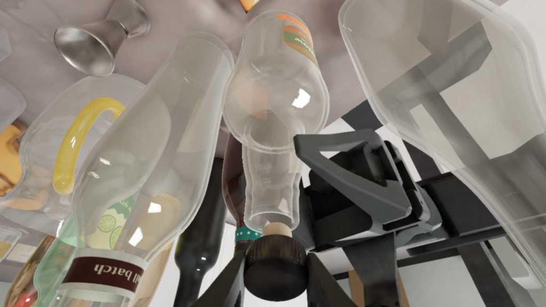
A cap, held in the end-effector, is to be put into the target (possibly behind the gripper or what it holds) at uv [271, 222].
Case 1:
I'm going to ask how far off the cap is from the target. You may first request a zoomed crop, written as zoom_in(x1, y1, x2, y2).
zoom_in(210, 180, 330, 300)
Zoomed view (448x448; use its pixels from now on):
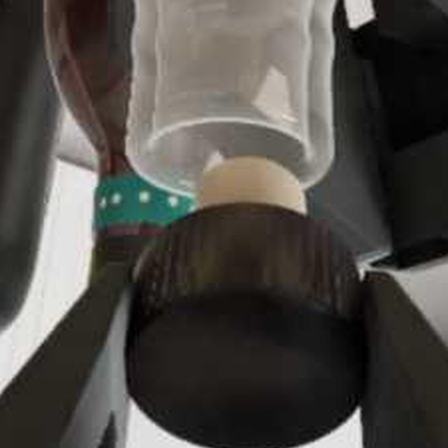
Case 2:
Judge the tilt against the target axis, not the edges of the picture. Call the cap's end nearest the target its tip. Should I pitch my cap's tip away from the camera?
No.
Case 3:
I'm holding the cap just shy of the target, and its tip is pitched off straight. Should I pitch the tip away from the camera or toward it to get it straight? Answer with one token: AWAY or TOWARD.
TOWARD
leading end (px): (249, 195)
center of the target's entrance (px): (229, 159)
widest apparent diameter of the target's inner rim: 160 px
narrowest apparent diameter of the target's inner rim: 70 px
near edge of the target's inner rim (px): (229, 121)
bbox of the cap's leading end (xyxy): [194, 153, 304, 236]
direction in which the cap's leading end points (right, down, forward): [0.03, -0.42, 0.91]
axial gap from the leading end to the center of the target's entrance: 5.2 mm
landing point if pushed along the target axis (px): (249, 160)
